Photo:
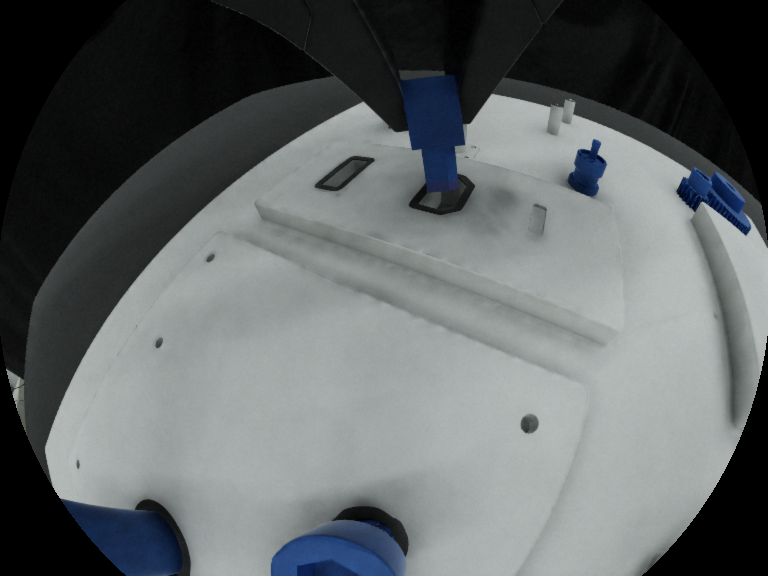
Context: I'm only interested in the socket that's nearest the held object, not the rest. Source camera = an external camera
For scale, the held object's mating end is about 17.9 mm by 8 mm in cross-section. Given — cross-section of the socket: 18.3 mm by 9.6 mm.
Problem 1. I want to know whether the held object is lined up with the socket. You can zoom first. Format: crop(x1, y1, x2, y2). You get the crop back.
crop(310, 60, 550, 300)
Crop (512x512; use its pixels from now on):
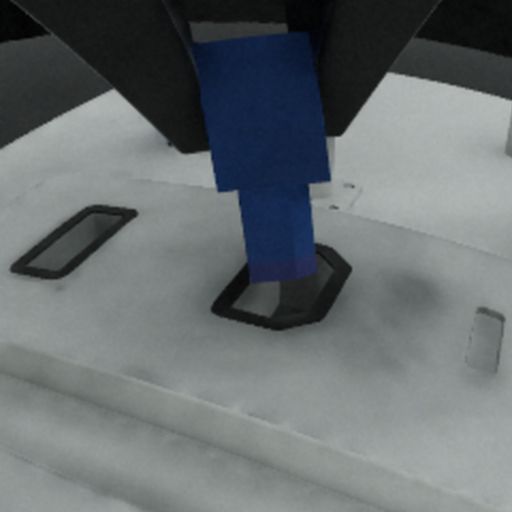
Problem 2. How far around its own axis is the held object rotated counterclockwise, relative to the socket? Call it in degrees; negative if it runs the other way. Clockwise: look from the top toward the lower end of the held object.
24.5
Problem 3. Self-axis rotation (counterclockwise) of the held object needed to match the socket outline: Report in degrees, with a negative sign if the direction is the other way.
-24.5
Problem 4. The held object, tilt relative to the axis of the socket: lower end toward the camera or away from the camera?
Toward
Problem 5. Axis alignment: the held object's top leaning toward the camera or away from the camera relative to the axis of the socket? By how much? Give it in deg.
17.0° away
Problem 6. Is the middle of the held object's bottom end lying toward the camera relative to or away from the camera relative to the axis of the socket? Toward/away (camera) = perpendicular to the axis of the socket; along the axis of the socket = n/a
Toward
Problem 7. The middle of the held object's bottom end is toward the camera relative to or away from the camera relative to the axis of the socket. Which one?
Toward
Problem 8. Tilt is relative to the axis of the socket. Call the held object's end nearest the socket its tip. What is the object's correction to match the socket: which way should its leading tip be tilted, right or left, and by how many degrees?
Left, 7.3 degrees
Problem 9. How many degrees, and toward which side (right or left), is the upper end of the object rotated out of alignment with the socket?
7.3° to the left
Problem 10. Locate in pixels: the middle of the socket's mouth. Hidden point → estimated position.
[289, 279]
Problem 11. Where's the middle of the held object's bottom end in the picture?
[280, 262]
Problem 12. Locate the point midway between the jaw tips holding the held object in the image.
[248, 130]
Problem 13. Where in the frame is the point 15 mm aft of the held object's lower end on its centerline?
[264, 145]
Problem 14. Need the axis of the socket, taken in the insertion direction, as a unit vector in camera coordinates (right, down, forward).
[0.12, 0.59, 0.80]
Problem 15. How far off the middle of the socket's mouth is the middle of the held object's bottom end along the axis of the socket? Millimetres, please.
5 mm
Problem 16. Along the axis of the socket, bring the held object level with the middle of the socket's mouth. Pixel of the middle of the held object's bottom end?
[279, 295]
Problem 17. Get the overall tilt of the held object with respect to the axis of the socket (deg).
18.5
